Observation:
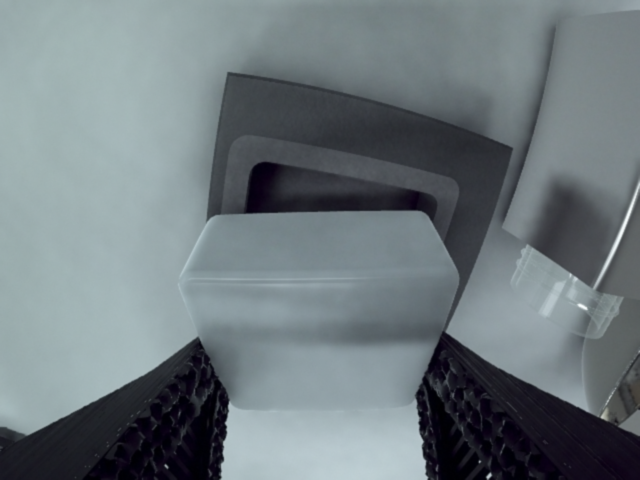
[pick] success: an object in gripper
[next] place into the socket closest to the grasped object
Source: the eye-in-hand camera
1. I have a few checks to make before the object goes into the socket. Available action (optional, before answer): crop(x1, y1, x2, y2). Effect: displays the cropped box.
crop(180, 0, 570, 390)
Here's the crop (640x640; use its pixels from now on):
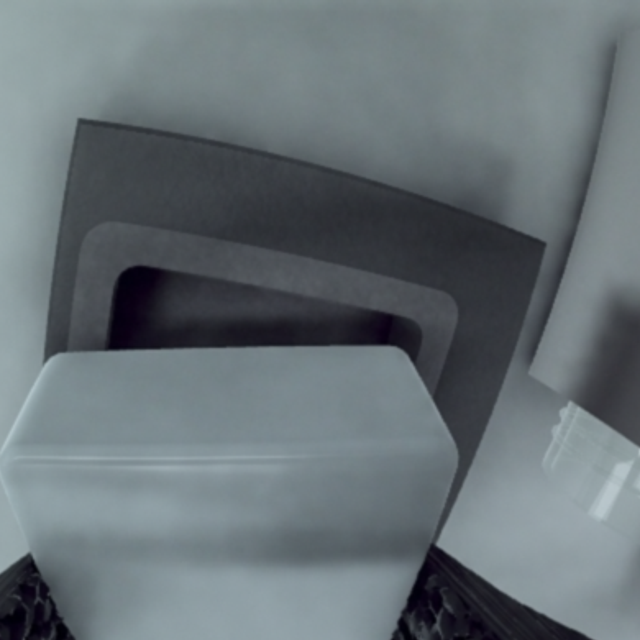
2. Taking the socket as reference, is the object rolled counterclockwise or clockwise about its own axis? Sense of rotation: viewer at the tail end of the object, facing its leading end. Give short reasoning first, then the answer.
Across its leading end, its midline runs from [73, 488] to [386, 482]
Matched to the socket, that would run from [70, 460] to [376, 508]
So it's rolled about 14° counterclockwise
So: counterclockwise
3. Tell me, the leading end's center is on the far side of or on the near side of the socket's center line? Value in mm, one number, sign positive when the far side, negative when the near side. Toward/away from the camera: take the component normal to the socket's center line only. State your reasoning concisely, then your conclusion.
Leading end at [229, 488], socket at [249, 439]
Gap along the axis ≈ 9.1 mm
Pushed straight in, it lands at [224, 463]
Its miss has a component of 15.9 px to the far side
Scale that way ≈ 4.37 px/mm
Offset = 15.9 / 4.37 = 3.6 mm
So: 3.6
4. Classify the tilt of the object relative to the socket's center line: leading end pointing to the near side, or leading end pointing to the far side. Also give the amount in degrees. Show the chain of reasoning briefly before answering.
Leading end at [229, 488]
20 mm back along its center line: [230, 575]
If it were straight, that would be at [246, 557]
The difference has a component of 15.4 px to the far side
At about 4.71 px/mm, that's 15.4 / 4.71 = 3.3 mm
Its tail end leans asin(3.3 / 20) = 9° that way, so its leading end points to the near side
So: near side, 9°
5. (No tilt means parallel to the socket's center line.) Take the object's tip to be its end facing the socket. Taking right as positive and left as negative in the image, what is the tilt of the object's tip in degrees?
9°
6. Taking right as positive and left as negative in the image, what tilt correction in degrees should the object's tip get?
-9°
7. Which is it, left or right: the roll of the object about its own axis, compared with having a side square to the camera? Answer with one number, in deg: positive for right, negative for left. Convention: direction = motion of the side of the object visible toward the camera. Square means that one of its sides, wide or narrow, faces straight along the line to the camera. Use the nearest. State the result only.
-1
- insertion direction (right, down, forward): [-0.13, -0.38, 0.91]
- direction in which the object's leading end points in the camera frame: [-0.01, -0.56, 0.83]
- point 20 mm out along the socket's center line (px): [268, 496]
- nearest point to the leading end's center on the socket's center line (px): [257, 462]
